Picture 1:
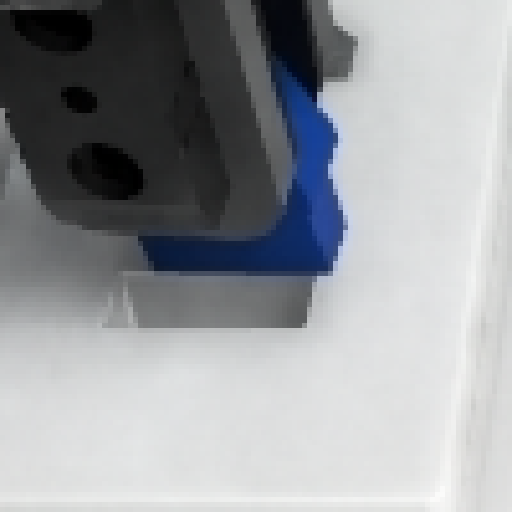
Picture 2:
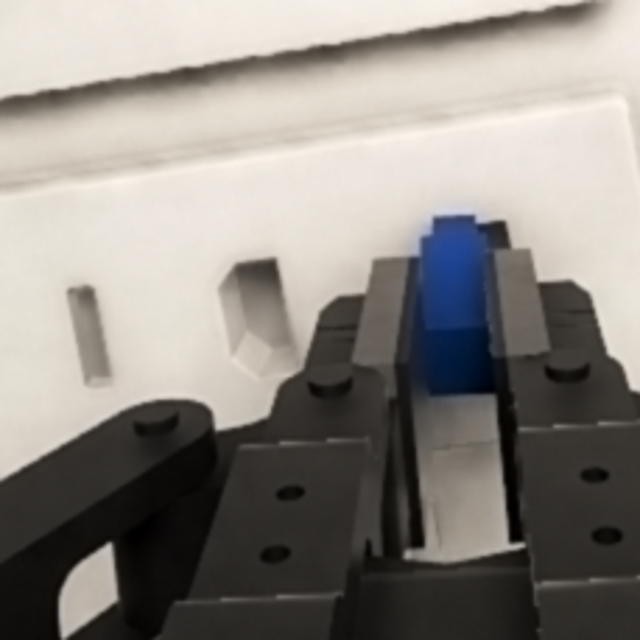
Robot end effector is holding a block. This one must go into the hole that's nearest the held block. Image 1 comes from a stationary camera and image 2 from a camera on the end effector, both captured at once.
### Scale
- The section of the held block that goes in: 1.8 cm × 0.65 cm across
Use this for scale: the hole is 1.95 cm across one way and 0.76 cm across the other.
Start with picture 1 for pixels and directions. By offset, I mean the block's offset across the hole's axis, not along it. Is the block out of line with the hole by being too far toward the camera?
No
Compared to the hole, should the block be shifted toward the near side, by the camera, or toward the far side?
Toward the near side, 3 mm.
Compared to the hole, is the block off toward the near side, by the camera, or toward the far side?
Toward the far side, 3 mm.
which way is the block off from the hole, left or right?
right
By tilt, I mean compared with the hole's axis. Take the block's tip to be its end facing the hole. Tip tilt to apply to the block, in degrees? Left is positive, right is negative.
+6°
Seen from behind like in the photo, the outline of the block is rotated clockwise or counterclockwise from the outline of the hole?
clockwise
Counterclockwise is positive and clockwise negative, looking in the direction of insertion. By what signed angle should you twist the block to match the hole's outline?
+7°
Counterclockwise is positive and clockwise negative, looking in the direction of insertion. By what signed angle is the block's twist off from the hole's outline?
-7°
